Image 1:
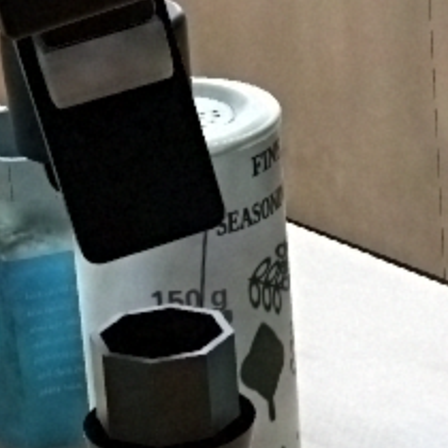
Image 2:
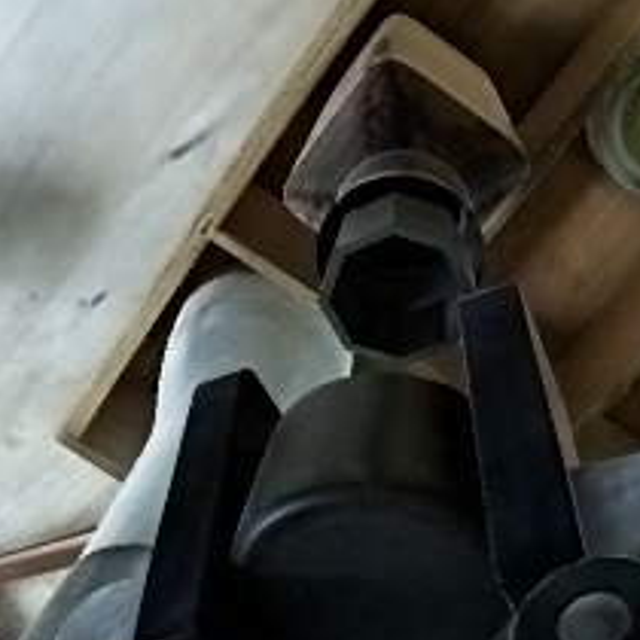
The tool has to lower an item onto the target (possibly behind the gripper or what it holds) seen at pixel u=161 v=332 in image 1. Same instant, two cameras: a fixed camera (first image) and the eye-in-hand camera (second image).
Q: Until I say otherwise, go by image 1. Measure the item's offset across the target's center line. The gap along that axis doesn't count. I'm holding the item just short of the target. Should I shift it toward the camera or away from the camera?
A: I should shift it toward the camera.
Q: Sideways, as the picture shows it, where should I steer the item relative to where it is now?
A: Further right
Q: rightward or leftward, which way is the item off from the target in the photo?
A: leftward
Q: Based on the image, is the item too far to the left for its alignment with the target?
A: Yes
